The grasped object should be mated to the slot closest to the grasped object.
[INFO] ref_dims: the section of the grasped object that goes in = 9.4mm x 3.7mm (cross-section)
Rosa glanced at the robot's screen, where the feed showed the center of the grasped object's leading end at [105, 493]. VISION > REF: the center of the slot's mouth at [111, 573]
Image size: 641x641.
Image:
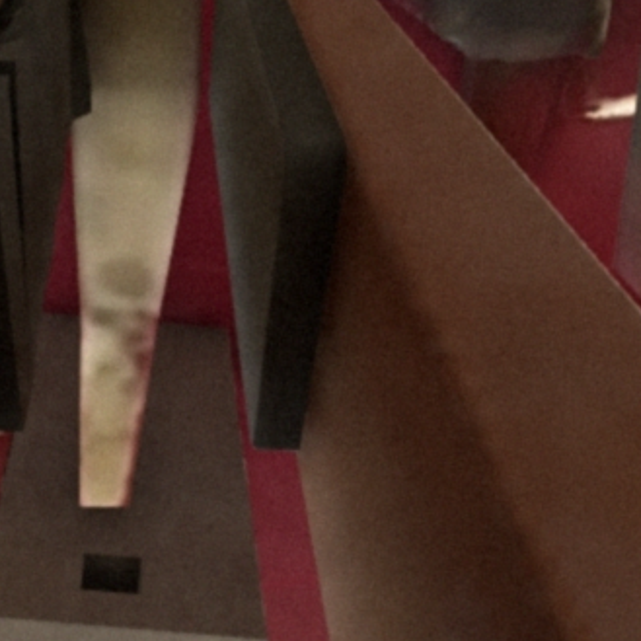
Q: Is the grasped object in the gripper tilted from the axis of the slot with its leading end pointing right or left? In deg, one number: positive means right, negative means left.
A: 1
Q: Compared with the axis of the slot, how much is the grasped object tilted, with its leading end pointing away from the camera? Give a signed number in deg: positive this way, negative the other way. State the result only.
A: 8
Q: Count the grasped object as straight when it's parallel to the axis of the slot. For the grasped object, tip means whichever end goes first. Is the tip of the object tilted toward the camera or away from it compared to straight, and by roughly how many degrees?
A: Away from the camera, 8°
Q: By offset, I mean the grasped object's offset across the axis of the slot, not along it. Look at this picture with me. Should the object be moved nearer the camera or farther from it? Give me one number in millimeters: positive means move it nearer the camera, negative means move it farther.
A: +2.6 mm
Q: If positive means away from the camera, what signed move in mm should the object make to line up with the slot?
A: -2.6 mm
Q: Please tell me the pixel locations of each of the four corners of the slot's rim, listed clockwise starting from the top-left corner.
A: [84, 553], [141, 557], [141, 594], [80, 589]
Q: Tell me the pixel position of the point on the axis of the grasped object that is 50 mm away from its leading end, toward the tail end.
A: [117, 297]
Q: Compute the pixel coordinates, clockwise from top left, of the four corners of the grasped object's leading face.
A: [81, 479], [129, 481], [129, 507], [79, 505]
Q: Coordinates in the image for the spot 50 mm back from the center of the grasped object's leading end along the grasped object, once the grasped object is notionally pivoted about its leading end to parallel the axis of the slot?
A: [128, 257]
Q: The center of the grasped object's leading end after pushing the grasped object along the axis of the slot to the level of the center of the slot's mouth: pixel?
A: [99, 552]
